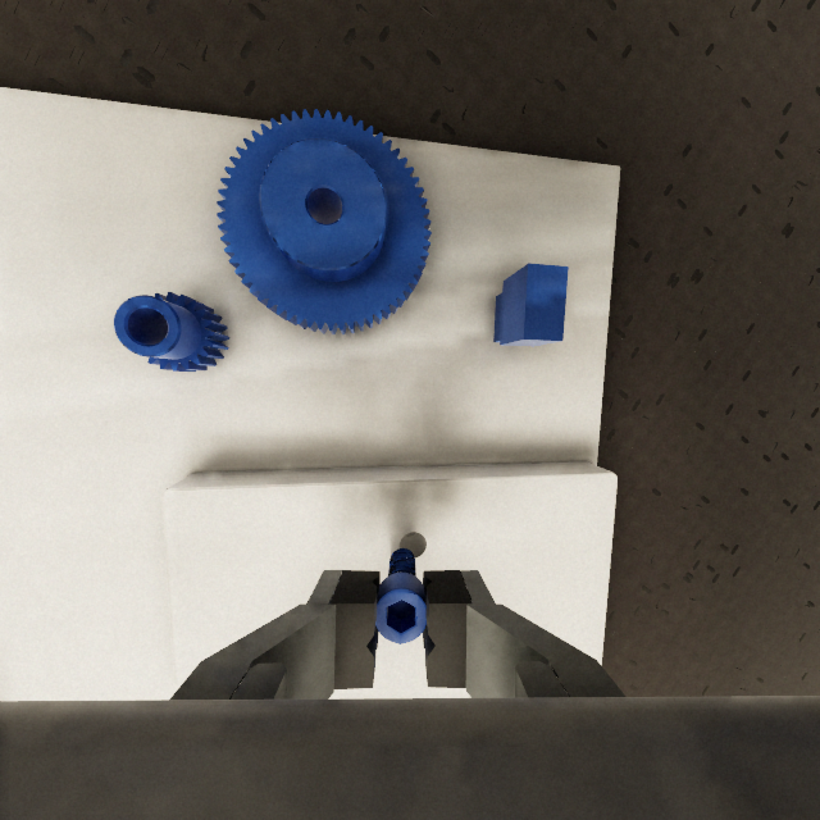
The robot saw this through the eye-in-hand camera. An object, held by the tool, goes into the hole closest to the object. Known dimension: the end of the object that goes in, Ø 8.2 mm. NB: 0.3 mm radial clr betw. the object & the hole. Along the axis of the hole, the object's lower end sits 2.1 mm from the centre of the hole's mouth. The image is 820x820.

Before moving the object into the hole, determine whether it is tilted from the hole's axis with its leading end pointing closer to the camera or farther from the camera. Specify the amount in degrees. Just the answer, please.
farther, 9°
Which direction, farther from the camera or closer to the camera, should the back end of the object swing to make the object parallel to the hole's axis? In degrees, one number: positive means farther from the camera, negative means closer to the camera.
+9
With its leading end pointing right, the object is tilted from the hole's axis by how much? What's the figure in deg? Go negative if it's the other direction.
+6
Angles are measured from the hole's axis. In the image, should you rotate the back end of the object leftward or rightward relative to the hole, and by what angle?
Rightward, 6°
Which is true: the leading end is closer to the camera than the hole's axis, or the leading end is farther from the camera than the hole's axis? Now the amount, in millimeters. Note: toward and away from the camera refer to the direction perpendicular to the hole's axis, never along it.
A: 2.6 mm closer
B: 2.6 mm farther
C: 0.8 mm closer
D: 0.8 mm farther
B
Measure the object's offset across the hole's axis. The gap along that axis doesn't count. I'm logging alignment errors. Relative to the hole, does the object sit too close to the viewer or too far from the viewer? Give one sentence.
It sits too far from the viewer.
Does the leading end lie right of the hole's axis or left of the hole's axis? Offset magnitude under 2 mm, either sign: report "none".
left
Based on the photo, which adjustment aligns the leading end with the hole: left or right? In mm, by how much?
right, 4.5 mm
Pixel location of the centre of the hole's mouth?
[413, 545]
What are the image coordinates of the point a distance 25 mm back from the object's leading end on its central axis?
[401, 607]
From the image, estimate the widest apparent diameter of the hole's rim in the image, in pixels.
27 px
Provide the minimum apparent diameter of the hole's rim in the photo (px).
25 px
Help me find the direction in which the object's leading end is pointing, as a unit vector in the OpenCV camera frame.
[-0.01, 0.03, 1.00]
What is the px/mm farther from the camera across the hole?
2.8
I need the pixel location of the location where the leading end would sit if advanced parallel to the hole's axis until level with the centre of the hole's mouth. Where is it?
[401, 556]
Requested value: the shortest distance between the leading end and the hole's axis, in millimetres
5.2 mm
